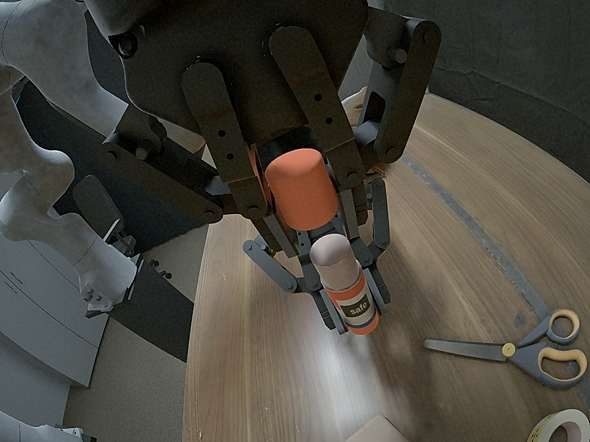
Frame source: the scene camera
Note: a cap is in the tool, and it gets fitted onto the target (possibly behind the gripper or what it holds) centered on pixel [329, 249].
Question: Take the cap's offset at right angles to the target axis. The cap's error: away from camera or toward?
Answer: Away from the camera.
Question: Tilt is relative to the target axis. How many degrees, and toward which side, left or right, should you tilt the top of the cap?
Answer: 4 degrees, left
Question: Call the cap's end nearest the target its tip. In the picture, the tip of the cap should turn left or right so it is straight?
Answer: right
